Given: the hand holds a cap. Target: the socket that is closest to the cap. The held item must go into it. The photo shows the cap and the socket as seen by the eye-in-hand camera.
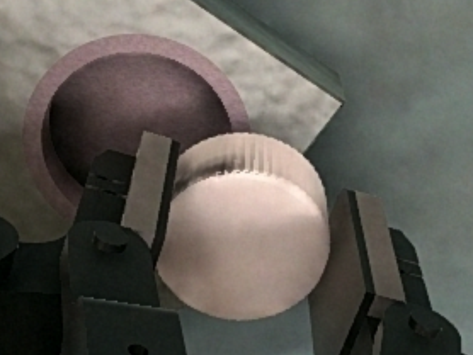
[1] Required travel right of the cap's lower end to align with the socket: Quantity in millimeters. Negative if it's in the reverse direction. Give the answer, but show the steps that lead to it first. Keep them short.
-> Leading end at [242, 204], socket at [137, 143]
Gap along the axis ≈ 5.2 mm
Pushed straight in, it lands at [242, 193]
Its miss has a component of 109.2 px right
Scale that way ≈ 5.23 px/mm
Offset = 109.2 / 5.23 = 20.9 mm
Answer: -20.9

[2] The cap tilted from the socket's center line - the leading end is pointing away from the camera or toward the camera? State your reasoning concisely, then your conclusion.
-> If it were straight, the cap would be seen about 25° from end-on
It's seen about 30° from end-on
Its back end leans 30 - 25 = 5° away from the camera, so its leading end points toward the camera
Answer: Toward

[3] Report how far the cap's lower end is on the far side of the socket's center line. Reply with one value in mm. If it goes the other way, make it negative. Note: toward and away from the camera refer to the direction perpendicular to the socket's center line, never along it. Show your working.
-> Leading end at [242, 204], socket at [137, 143]
Gap along the axis ≈ 5.2 mm
Pushed straight in, it lands at [242, 193]
Its miss has a component of 38.8 px away from the camera
Scale that way ≈ 4.78 px/mm
Offset = 38.8 / 4.78 = 8.1 mm
Answer: 8.1
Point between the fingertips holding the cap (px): [245, 224]
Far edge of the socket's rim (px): [130, 228]
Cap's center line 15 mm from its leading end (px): [240, 247]
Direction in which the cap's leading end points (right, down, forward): [-0.01, -0.46, 0.89]
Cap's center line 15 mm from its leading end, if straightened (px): [242, 240]
